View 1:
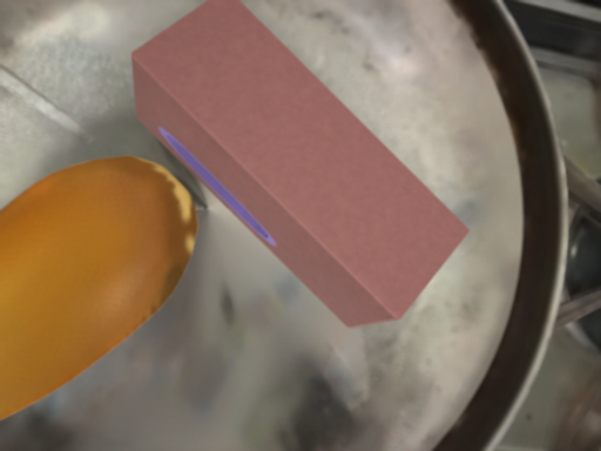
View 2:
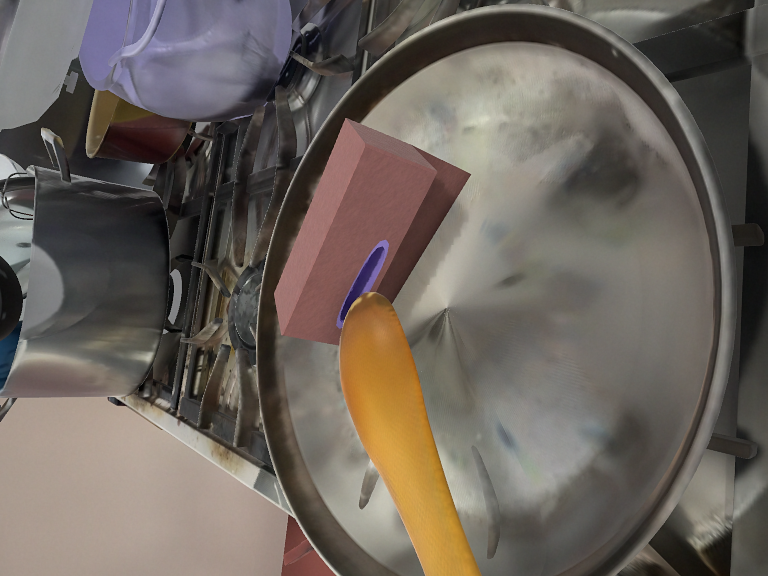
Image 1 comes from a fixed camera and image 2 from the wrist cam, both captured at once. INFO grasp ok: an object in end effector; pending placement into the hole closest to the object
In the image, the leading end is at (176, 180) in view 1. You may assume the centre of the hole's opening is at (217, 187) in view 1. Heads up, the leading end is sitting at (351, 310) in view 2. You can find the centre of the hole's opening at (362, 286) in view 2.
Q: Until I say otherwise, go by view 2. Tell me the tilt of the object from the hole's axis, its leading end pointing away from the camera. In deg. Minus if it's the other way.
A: -0.6
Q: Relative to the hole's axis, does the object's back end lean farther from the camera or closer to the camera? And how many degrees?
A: 0.6° farther
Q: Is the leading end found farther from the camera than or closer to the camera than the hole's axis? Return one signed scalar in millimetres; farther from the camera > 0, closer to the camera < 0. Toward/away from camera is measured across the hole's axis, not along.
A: 4
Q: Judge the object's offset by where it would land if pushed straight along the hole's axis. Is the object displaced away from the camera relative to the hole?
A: Yes
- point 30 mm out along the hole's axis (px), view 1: (138, 257)
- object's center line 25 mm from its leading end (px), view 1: (104, 240)
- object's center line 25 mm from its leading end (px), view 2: (365, 348)
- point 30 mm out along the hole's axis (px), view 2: (380, 327)
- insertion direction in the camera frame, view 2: [-0.28, -0.55, 0.79]
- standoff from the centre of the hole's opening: 8 mm
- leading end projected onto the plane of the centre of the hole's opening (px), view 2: (346, 299)
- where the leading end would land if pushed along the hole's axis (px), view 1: (198, 161)
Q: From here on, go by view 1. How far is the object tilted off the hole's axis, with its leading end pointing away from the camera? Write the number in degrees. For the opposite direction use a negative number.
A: -0.5
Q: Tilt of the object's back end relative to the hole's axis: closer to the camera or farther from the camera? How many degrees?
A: 0.5° farther
